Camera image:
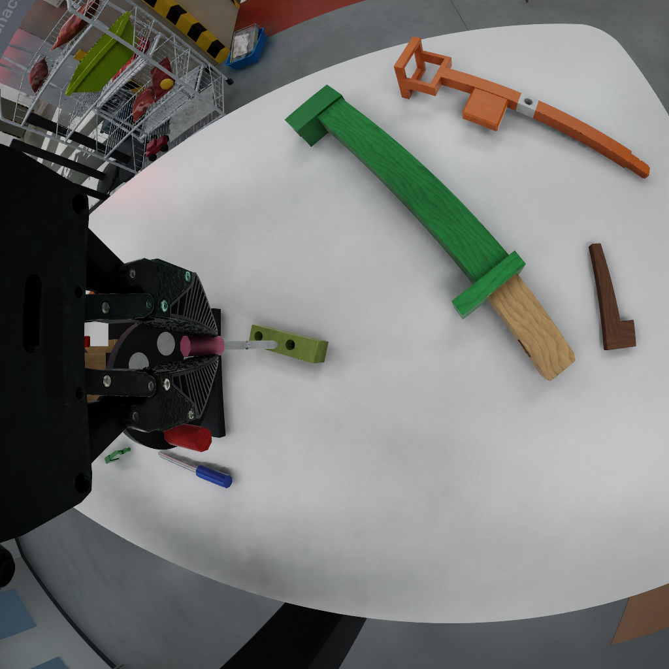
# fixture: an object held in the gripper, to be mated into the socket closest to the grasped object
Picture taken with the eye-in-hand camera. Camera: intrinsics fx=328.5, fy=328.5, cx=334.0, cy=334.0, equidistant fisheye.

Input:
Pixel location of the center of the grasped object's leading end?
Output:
[276, 344]
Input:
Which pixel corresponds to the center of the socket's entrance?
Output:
[290, 344]
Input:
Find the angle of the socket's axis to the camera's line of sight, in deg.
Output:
30.3°
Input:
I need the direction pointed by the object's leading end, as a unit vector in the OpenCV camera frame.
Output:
[0.53, 0.01, 0.85]
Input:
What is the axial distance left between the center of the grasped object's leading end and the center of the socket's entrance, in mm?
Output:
20.4 mm
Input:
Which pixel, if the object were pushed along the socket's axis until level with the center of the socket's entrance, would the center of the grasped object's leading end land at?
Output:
[289, 344]
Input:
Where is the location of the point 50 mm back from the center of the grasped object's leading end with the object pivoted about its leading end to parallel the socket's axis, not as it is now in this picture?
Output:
[234, 344]
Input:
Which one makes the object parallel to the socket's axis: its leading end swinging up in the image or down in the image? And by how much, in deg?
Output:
down, 1.2°
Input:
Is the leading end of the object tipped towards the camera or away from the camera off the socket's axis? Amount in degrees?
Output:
towards, 9.6°
